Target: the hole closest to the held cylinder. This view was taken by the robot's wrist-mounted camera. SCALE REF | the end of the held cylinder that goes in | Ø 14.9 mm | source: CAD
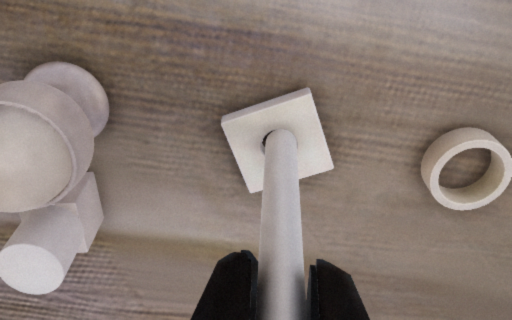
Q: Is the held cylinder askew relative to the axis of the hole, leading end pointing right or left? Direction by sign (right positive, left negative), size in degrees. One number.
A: 2

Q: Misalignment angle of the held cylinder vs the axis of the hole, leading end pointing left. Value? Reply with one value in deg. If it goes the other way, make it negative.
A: -2

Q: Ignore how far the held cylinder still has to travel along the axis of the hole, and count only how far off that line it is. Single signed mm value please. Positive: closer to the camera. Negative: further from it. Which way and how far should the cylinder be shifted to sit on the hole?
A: -3.2

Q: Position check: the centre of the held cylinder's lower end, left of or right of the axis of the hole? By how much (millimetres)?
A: right, 1.1 mm

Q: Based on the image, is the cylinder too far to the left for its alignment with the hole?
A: No
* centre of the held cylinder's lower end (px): (281, 142)
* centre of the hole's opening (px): (279, 145)
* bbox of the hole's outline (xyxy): [261, 130, 296, 161]
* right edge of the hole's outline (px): (296, 143)
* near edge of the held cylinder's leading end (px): (279, 129)
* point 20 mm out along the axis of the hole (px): (281, 165)
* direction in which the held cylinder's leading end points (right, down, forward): [0.03, -0.49, 0.87]
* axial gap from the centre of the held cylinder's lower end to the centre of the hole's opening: 3.4 mm
